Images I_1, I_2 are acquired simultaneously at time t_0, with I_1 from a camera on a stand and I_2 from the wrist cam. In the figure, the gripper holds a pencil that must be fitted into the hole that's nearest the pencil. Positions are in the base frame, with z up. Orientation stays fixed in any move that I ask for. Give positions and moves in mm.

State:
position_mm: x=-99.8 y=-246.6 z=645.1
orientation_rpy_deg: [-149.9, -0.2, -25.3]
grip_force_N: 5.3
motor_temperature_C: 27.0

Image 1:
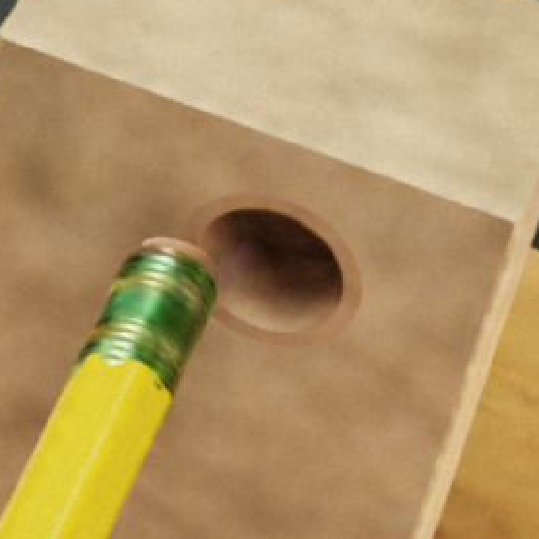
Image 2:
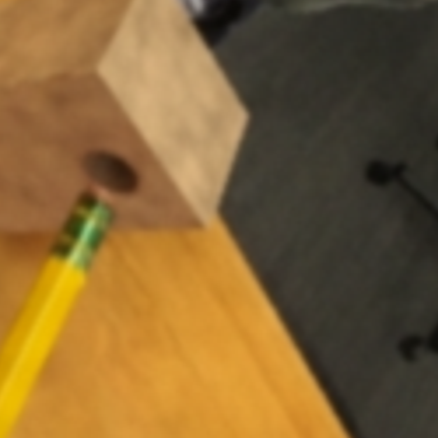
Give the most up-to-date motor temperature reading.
27.0 C
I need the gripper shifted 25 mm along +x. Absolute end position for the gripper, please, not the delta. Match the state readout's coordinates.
x=-74.8 y=-246.6 z=645.1
